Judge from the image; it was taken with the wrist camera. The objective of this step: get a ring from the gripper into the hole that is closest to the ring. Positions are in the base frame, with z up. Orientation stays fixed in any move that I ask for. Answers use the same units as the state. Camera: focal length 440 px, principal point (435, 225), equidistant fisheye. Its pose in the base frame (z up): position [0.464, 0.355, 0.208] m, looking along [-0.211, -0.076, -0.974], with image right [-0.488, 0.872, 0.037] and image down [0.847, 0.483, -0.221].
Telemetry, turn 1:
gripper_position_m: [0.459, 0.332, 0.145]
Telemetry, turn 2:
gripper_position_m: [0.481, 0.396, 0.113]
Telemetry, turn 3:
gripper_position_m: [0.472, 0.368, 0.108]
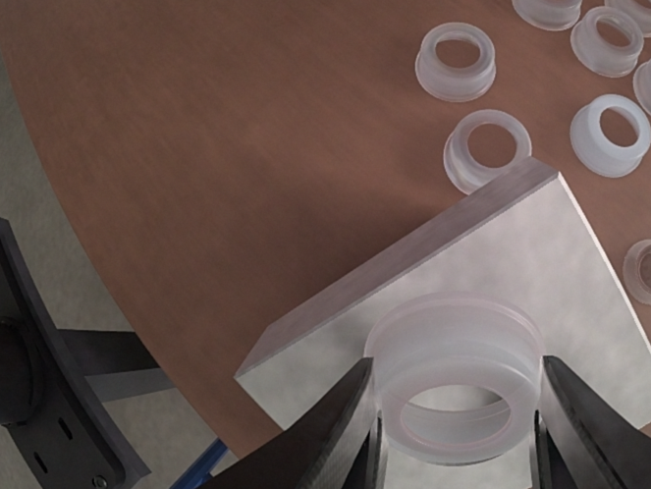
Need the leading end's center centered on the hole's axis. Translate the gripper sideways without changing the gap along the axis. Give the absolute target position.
[0.487, 0.379, 0.098]
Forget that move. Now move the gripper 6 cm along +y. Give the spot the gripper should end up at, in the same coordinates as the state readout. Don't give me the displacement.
[0.472, 0.428, 0.108]
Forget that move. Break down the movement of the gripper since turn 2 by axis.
[-0.009, -0.028, -0.005]
